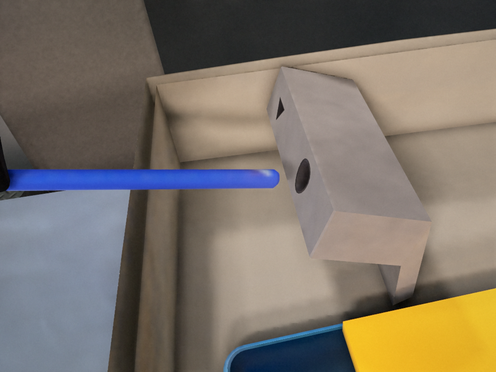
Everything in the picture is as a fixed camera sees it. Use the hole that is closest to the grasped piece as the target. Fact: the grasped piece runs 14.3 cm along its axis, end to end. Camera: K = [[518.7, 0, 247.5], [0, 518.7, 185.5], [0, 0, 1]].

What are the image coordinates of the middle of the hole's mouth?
(302, 177)

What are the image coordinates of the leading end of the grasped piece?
(278, 179)

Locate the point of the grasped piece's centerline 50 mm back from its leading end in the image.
(133, 179)

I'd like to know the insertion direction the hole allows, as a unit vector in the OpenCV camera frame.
[0.95, 0.11, 0.28]

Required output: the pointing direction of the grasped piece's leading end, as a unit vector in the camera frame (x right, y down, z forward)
[0.97, -0.01, 0.23]

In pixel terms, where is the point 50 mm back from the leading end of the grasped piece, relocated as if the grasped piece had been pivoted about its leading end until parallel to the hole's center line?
(134, 160)

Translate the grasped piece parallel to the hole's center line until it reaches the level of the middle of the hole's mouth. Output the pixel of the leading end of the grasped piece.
(305, 182)

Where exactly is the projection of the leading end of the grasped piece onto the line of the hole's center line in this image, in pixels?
(275, 174)

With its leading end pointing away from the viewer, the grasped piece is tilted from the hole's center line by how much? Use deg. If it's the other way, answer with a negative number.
-2.8

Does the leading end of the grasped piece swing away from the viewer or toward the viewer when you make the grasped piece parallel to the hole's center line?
away

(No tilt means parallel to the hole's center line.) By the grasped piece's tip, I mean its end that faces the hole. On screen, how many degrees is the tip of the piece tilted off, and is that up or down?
7.2°, up

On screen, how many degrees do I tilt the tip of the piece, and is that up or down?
7.2°, down

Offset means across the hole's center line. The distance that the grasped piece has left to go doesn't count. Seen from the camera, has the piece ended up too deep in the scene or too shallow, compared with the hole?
Too shallow

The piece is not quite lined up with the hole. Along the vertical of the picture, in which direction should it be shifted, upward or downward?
Upward

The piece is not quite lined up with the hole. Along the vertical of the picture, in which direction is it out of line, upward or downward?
Downward

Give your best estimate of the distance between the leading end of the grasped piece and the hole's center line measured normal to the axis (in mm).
4.2 mm
